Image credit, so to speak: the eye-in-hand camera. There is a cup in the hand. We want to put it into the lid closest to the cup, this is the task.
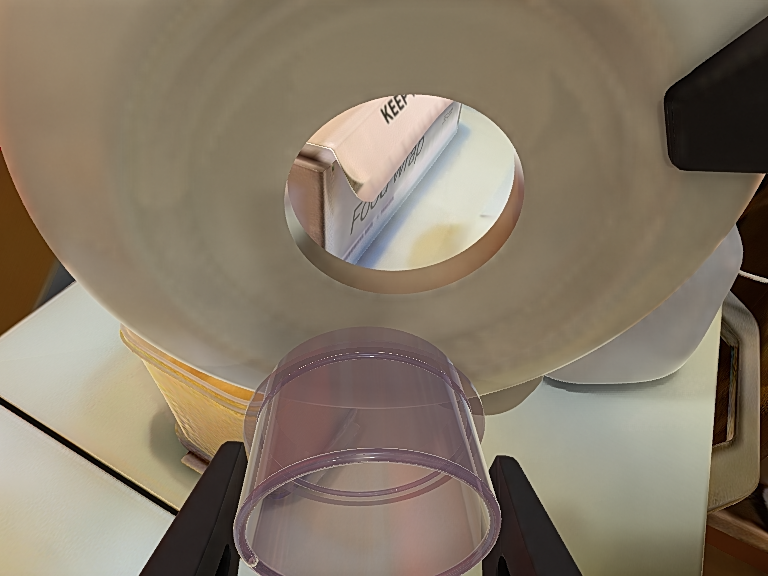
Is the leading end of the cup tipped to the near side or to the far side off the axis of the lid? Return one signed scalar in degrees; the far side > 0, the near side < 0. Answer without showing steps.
9
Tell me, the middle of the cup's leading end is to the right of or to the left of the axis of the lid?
left
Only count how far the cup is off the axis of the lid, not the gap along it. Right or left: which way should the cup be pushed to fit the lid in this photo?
It should be pushed to the right.
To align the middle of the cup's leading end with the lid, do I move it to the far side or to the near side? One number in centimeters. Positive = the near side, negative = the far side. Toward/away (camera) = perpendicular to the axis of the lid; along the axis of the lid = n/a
3.31
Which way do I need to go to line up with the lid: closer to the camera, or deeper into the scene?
Closer to the camera.
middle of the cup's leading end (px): [364, 401]
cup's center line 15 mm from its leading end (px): [366, 463]
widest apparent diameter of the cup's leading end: 196 px
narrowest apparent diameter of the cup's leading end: 135 px
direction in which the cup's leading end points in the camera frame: [-0.06, -0.58, 0.81]
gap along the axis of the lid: 1.31 cm
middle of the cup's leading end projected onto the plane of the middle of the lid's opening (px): [362, 351]
